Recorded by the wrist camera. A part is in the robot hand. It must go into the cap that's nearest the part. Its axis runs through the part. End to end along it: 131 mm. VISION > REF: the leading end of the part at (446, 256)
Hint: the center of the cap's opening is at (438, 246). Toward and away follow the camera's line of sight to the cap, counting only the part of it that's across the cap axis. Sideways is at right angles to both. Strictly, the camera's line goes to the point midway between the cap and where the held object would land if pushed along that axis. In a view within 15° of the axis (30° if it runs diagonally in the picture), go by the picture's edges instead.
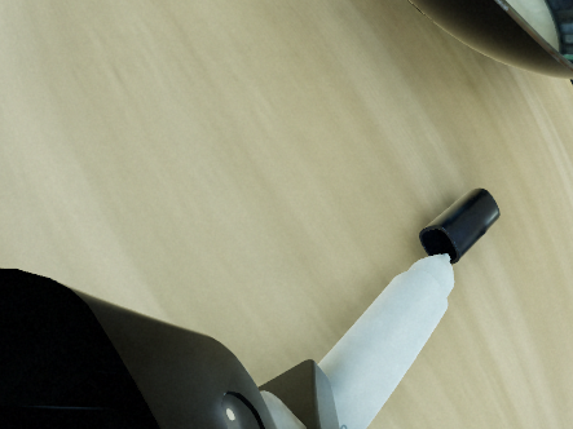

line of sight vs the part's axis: 37 degrees
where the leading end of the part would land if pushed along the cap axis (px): (451, 251)
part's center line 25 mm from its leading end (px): (419, 294)
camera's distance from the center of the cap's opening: 13.8 cm
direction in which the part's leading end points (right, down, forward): [0.57, -0.49, 0.66]
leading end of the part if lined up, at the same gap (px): (433, 251)

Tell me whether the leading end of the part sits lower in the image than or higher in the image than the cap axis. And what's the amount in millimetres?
4.9 mm lower

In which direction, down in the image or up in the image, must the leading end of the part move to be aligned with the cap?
up
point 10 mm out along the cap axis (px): (423, 260)

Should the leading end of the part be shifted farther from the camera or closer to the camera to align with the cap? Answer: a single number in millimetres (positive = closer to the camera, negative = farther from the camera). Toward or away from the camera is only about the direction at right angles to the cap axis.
-3.9

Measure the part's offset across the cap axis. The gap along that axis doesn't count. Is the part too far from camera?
No

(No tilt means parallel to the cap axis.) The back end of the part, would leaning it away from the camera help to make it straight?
Yes

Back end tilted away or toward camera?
toward
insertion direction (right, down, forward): [0.72, -0.53, 0.44]
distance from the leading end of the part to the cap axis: 6.2 mm
